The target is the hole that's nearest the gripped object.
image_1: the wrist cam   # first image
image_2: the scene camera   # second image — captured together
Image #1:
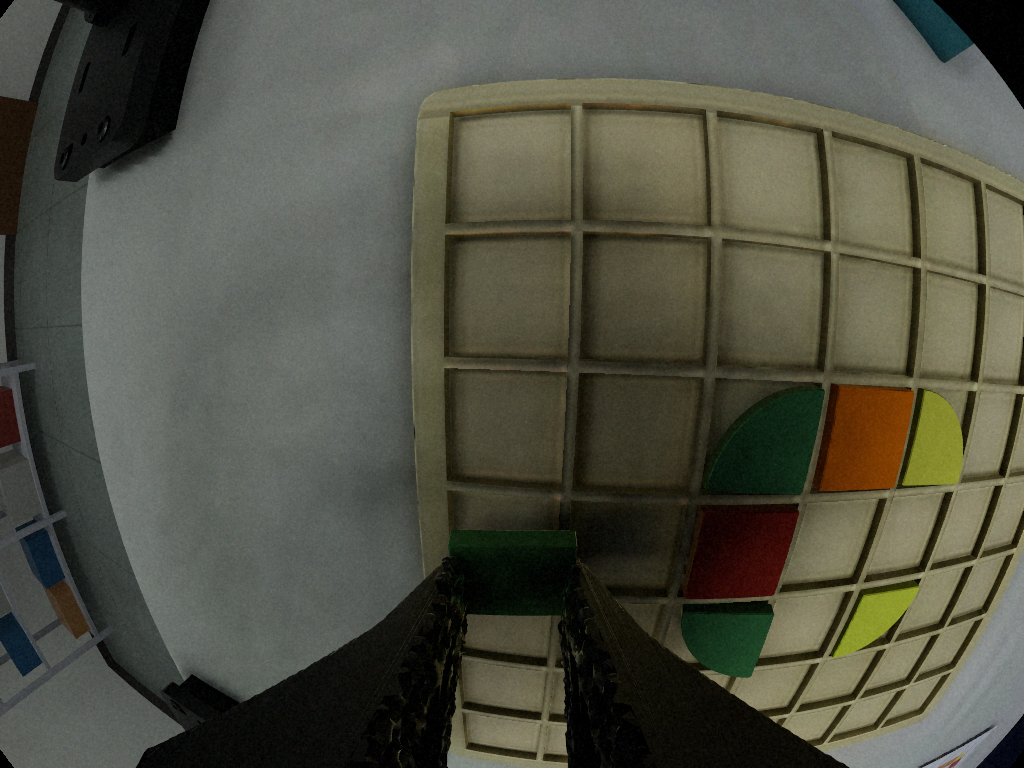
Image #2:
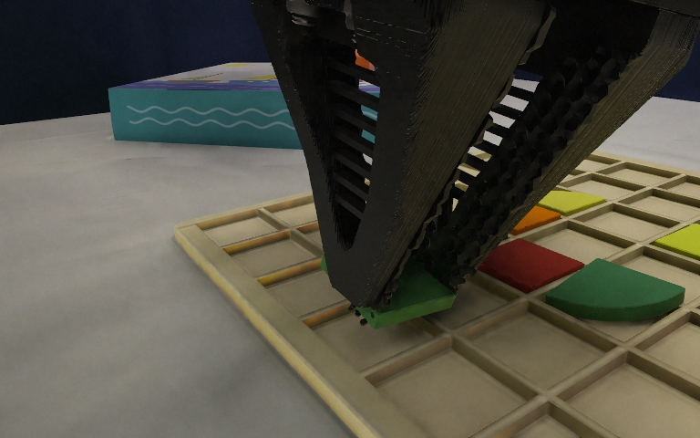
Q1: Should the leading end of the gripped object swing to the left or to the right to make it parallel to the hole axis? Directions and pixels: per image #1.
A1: Right
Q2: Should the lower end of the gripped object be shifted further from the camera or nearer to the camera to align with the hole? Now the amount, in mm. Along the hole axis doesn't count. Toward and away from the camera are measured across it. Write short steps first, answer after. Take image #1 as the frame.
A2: Image #1: leading end at (514, 568), hole at (501, 544)
Image #2: leading end at (384, 286), hole at (371, 326)
Let g be the gap along the axis, d the offset away from image #1's camera, and s the offset to the right in image #1
s ≈ 4.7 mm
In image #1 it looks 4.3 mm out along the axis: 0.56 g + 0.83 d - 0.03 s = 4.3
In image #2 it looks 10.2 mm out along the axis: 0.84 g - 0.51 d + 0.18 s = 10.2
Solving: g = 10.2 mm, d = -1.5 mm
Answer: 1.5 mm further
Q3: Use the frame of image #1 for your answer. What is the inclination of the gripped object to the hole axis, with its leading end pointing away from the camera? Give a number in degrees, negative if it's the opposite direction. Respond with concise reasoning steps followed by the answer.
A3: Leading end at (514, 568)
10 mm back along its center line: (512, 604)
If it were straight, that would be at (505, 595)
The difference has a component of 7.9 px further from the camera
At about 3.55 px/mm, that's 7.9 / 3.55 = 2.2 mm
Its rear end leans asin(2.2 / 10) = 13° that way, so its leading end points nearer to the camera
Answer: -13
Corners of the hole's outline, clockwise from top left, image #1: (446, 488), (560, 499), (554, 593), (451, 580)
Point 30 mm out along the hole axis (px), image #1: (470, 622)
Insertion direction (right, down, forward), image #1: [0.18, -0.19, 0.97]
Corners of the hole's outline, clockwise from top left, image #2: (300, 320), (381, 290), (445, 332), (357, 372)
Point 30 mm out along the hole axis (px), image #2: (368, 221)
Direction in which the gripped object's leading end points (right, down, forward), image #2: [-0.23, 0.84, 0.49]
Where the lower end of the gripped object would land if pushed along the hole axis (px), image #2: (385, 320)
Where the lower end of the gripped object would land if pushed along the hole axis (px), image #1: (521, 545)
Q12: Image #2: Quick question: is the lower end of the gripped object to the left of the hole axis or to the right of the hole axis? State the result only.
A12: Right
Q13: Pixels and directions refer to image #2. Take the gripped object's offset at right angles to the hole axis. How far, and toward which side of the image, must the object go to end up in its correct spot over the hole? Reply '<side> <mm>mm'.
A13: left 3.9mm
